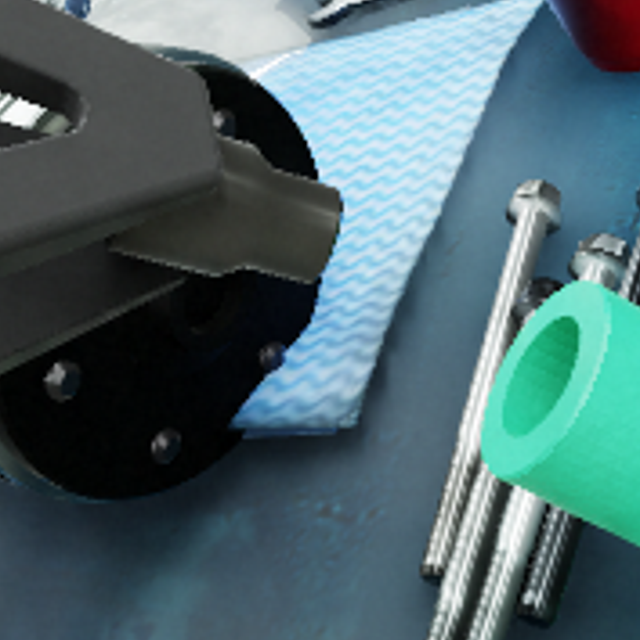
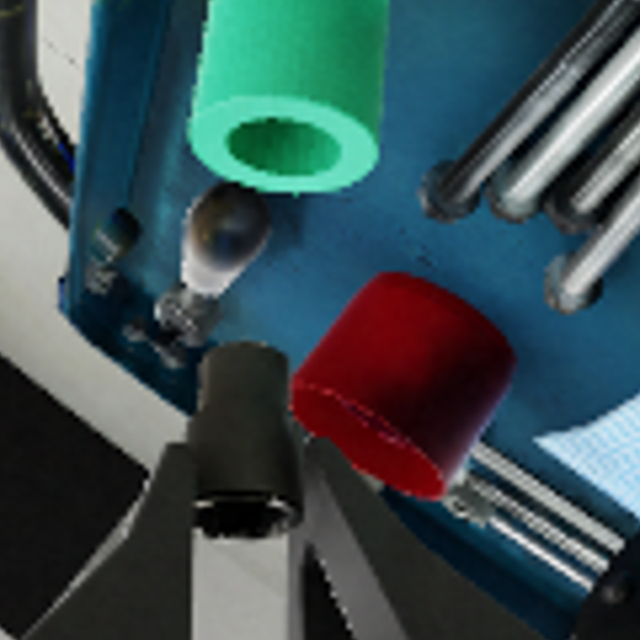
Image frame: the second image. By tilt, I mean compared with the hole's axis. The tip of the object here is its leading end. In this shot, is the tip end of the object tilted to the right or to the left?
It's tilted to the left.

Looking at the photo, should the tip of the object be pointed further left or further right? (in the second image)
It should be pointed further right.

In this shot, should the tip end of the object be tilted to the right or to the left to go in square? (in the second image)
It should be tilted to the right.

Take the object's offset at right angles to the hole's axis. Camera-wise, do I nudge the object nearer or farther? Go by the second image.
nearer

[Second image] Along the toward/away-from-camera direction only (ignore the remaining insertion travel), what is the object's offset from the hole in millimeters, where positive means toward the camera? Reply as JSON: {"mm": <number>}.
{"mm": -2.6}

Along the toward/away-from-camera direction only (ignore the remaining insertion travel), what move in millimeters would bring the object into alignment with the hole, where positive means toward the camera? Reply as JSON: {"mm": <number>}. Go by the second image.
{"mm": 2.6}

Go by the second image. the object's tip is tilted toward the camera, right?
no

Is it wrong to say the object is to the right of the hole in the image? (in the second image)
Yes

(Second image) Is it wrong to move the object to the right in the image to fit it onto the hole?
No
